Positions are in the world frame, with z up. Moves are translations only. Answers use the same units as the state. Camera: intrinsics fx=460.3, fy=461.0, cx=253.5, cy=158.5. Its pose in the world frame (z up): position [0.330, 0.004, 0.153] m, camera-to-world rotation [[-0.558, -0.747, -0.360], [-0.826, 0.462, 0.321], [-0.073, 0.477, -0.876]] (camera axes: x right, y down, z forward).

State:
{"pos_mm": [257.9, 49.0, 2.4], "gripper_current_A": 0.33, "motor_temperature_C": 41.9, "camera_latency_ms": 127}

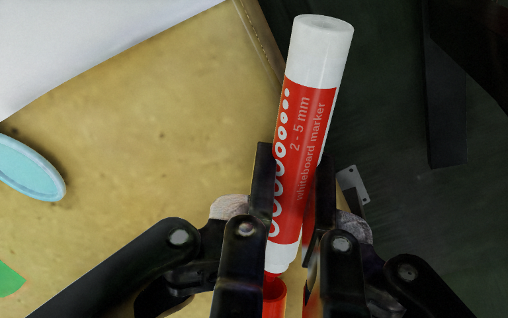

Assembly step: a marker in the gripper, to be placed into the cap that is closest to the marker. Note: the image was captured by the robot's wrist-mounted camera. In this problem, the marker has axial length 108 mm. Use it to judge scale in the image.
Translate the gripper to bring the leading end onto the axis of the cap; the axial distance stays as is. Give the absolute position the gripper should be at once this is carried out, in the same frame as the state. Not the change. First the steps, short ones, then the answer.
Now at [257.9, 49.0, 2.4]
Move by [0.4, 0.5, 2.1]
x: 257.9 + 0.4 = 258.3
y: 49.0 + 0.5 = 49.5
z: 2.4 + 2.1 = 4.5
Answer: [258.3, 49.5, 4.5]
